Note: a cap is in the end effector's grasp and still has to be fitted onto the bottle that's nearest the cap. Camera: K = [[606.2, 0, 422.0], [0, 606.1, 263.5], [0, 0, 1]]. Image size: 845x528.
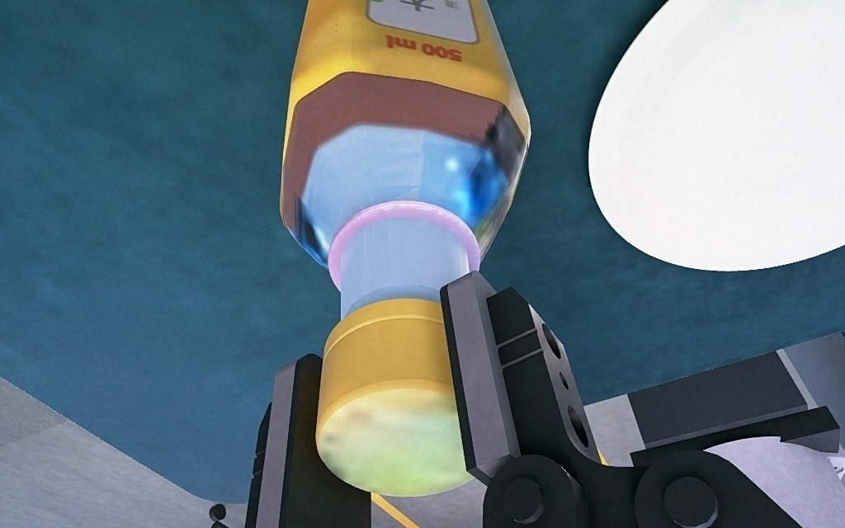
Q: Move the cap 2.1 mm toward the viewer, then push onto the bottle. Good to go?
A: Not yet. Swing the cap's tail end 5.0 degrees away from the viewer, pivoting on its leading end. Then make that move, and push it straight on.
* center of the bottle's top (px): [407, 331]
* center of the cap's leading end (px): [406, 358]
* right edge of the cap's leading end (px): [487, 356]
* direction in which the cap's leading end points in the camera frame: [-0.02, -0.62, 0.79]
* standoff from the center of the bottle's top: 5.0 mm
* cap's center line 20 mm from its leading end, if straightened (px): [408, 450]
